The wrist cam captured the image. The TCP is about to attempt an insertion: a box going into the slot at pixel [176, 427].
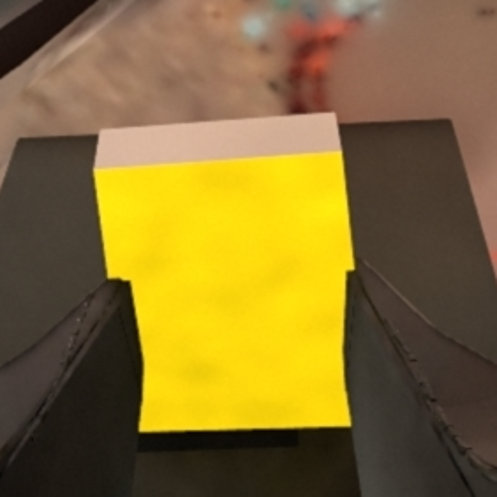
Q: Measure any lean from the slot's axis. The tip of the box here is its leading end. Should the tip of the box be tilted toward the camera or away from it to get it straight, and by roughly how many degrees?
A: Toward the camera, 2°

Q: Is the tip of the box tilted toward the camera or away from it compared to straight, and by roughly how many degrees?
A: Away from the camera, 2°

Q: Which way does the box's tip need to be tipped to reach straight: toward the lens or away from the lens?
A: Toward the lens, by 2°.

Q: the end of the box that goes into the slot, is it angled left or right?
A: left

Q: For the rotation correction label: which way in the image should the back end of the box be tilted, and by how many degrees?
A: Left, 3°

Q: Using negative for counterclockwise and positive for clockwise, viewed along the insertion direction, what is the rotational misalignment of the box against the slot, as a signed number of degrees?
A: -2°

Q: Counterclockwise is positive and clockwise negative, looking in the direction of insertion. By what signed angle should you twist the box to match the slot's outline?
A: -2°

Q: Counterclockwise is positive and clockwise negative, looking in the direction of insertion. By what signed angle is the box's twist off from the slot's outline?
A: +2°

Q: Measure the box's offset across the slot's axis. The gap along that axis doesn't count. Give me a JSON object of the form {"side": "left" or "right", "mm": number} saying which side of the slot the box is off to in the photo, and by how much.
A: {"side": "right", "mm": 11.9}

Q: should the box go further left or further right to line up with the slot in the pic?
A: further left

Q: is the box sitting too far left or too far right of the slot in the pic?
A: too far right
